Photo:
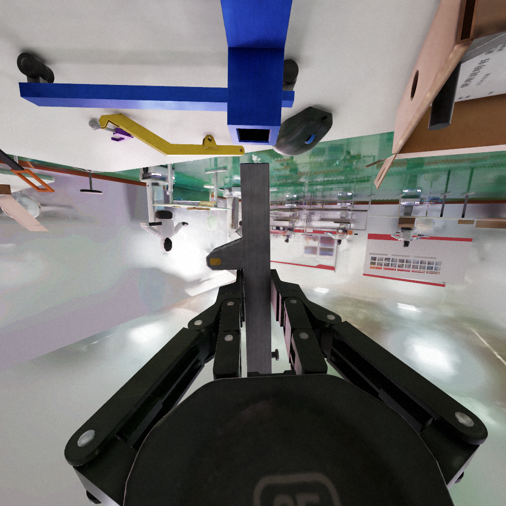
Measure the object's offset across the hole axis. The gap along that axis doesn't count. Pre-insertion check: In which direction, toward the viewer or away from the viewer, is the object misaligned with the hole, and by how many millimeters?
Away from the viewer, 7 mm
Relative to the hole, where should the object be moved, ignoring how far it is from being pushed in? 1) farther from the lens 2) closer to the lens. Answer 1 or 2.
2
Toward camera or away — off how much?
7 mm away from the camera.
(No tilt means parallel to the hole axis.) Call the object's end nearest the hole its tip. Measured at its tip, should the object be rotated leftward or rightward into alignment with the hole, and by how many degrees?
Rightward, 3.3°
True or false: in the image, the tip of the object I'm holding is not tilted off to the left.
False
